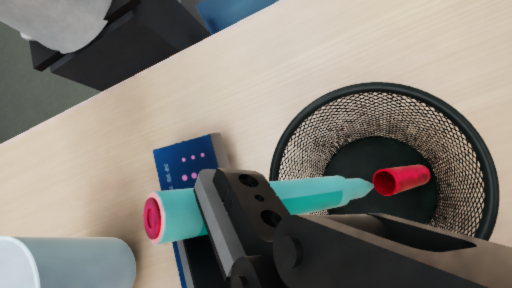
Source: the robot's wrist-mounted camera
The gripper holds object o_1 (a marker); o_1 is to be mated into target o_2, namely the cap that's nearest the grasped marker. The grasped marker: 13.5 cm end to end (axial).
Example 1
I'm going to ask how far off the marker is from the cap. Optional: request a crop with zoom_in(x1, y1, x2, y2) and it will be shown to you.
zoom_in(320, 140, 420, 240)
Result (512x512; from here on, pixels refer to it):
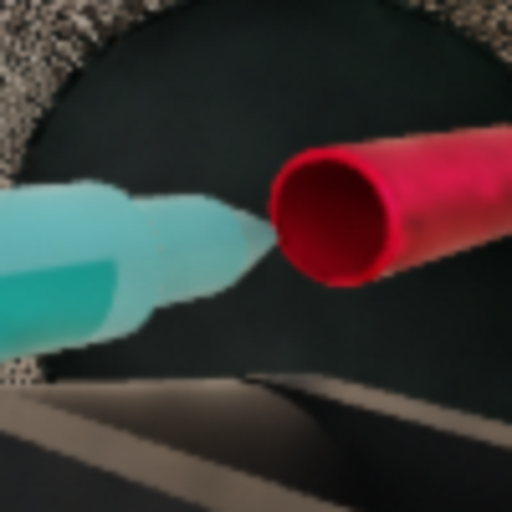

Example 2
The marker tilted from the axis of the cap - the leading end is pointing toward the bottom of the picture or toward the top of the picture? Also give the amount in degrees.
down, 2°

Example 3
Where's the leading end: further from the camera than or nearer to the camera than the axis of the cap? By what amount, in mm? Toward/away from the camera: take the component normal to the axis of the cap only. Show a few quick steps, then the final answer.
Leading end at [266, 234], cap at [330, 217]
Gap along the axis ≈ 6.0 mm
Pushed straight in, it lands at [295, 228]
Its miss has a component of 36.5 px further from the camera
Scale that way ≈ 7.47 px/mm
Offset = 36.5 / 7.47 = 4.9 mm
Answer: further, 4.9 mm

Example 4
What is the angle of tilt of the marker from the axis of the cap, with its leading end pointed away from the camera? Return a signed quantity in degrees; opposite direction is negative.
7

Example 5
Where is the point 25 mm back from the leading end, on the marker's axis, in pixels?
[150, 251]

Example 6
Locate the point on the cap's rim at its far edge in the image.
[279, 229]

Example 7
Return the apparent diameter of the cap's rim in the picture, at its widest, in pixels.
122 px

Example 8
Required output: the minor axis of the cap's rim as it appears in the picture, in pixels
104 px

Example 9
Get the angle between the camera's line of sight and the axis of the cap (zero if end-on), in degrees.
33°

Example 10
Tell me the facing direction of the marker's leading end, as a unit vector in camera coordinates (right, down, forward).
[0.76, 0.02, 0.65]

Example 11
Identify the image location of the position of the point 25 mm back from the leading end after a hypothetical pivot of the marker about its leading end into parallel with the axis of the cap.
[131, 265]

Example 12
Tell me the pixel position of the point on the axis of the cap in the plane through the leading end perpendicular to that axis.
[301, 224]
